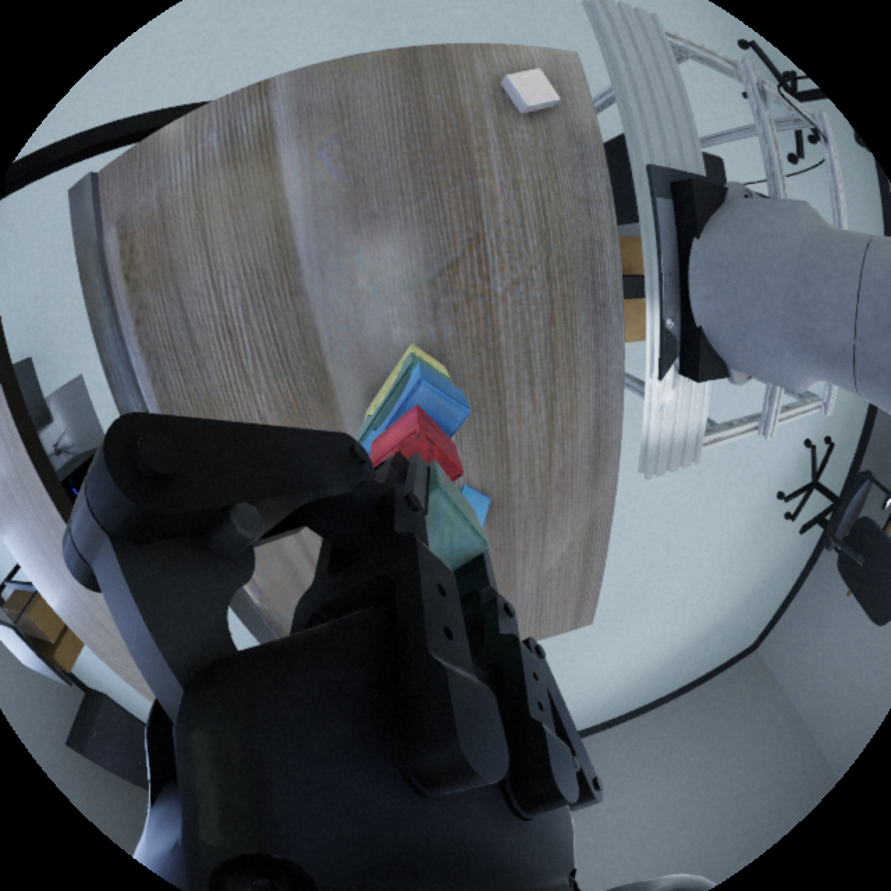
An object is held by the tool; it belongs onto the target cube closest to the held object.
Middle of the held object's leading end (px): (424, 507)
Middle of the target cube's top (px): (416, 473)
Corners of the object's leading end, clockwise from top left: (371, 501), (434, 456), (476, 512), (416, 552)
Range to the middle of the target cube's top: 14.8 cm
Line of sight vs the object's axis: 25 degrees
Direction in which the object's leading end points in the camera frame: [-0.10, -0.26, 0.96]
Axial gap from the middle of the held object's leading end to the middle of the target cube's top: 12.7 mm
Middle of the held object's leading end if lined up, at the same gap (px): (417, 490)
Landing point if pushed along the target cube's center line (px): (422, 489)
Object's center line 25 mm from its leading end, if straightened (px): (429, 550)

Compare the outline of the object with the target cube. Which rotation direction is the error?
Clockwise

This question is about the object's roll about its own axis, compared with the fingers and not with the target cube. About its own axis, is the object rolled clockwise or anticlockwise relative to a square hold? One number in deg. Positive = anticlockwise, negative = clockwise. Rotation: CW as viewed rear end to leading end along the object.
-1

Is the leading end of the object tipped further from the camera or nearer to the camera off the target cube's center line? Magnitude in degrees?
Further, 11 degrees

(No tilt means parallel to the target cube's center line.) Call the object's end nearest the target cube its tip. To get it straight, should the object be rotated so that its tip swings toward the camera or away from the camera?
Toward the camera

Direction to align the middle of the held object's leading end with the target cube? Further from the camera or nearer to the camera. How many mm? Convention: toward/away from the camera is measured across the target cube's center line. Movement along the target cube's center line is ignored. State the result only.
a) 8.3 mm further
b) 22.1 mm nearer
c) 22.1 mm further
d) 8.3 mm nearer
d

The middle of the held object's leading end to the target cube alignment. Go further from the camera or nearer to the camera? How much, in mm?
Nearer, 8.3 mm
